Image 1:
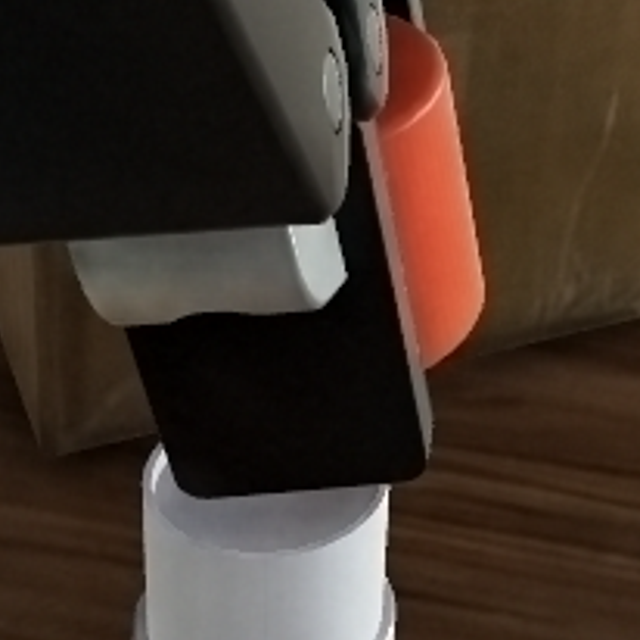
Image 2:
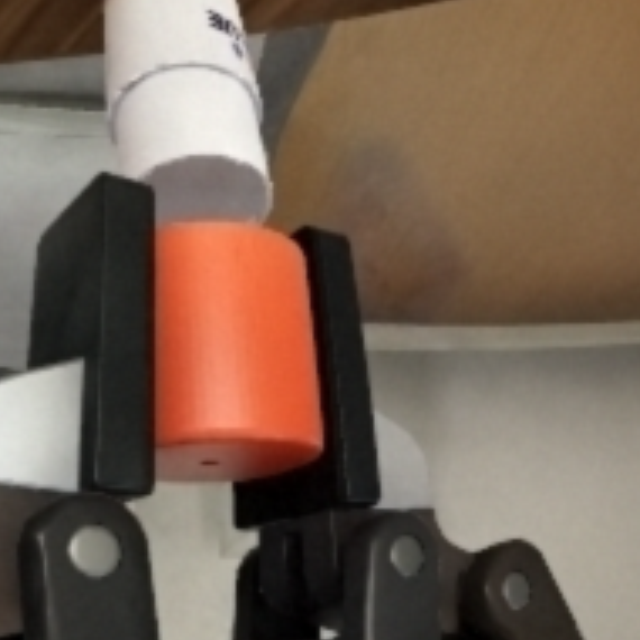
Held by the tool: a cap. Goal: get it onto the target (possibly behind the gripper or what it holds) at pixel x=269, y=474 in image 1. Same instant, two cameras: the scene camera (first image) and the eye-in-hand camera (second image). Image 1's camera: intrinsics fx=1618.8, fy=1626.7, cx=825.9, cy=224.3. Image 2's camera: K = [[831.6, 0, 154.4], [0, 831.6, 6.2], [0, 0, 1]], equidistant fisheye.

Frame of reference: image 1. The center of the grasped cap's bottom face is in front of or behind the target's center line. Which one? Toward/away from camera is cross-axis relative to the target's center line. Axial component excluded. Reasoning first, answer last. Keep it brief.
Image 1: leading end at (343, 308), target at (269, 474)
Image 2: leading end at (201, 269), target at (197, 207)
Let g be the gap along the axis, d the offset away from image 1's camera, and s the offset to the right in image 1
s ≈ 6.5 mm
In image 1 it looks 15.4 mm out along the axis: 0.75 g + 0.66 d - 0.02 s = 15.4
In image 2 it looks 8.1 mm out along the axis: 0.76 g - 0.3 d - 0.57 s = 8.1
Solving: g = 17.1 mm, d = 4.1 mm
Answer: behind
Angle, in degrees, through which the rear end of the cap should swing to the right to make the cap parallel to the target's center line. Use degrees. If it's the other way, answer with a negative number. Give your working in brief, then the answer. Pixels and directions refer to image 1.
Leading end at (343, 308)
10 mm back along its center line: (325, 224)
If it were straight, that would be at (347, 221)
The difference has a component of 22.3 px to the left
At about 11.26 px/mm, that's 22.3 / 11.26 = 2.0 mm
Its rear end leans asin(2.0 / 10) = 12° that way, so its leading end points to the right
Answer: +12
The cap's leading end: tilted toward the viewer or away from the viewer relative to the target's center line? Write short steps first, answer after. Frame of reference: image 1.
If it were straight, the cap would be seen about 54° from end-on
It's seen about 53° from end-on
Its rear end leans 54 - 53 = 1° toward the viewer, so its leading end points away from the viewer
Answer: away
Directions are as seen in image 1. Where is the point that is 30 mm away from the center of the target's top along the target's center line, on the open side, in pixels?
(272, 217)
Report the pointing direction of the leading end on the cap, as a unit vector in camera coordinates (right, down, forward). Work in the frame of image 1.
[0.00, 0.81, 0.59]
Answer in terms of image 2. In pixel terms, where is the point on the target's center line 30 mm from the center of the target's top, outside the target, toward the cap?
(220, 382)
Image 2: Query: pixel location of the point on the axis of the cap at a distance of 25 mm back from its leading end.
(210, 456)
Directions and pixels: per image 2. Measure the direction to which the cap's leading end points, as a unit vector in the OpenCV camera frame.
[-0.02, -0.72, 0.69]
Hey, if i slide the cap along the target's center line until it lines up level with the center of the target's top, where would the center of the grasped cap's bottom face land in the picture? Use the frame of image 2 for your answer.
(189, 174)
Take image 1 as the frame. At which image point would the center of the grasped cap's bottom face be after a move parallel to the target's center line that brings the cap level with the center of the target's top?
(338, 445)
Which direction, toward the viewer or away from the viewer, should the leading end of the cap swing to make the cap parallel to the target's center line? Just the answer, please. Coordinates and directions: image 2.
away
